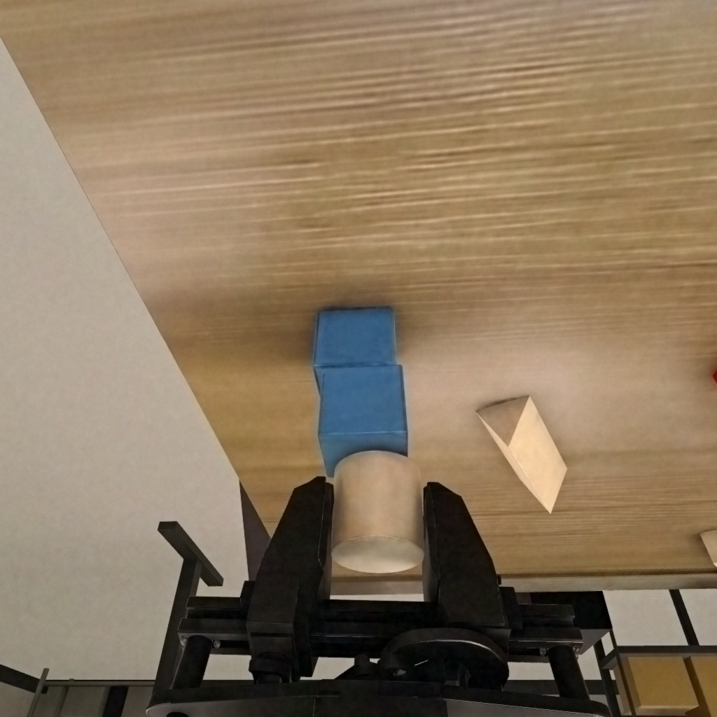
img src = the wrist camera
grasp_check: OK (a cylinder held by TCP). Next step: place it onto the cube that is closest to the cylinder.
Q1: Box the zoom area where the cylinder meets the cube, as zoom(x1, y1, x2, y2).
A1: zoom(280, 380, 500, 600)
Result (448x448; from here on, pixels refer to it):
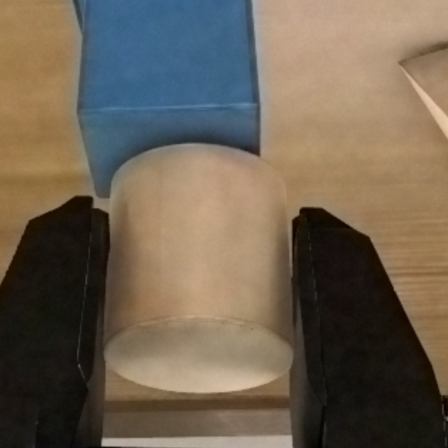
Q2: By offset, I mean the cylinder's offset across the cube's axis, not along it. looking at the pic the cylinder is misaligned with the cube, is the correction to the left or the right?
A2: to the left
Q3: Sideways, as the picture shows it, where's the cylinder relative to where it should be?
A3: Too far right
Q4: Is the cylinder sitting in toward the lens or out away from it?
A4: out
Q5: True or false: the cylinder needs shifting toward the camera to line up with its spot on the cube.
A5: True
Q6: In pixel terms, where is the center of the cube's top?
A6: (173, 156)
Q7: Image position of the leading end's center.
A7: (198, 187)
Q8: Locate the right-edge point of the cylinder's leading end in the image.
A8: (285, 189)
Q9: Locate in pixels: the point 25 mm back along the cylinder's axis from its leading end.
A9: (197, 333)
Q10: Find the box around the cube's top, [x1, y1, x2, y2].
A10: [73, 105, 262, 200]
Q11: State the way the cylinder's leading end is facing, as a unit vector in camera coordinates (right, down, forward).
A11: [0.03, -0.75, 0.66]
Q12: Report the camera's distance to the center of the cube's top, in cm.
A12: 17.9 cm
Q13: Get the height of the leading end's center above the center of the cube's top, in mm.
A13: 1.2 mm
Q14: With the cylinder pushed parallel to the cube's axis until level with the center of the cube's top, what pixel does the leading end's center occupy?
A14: (198, 181)
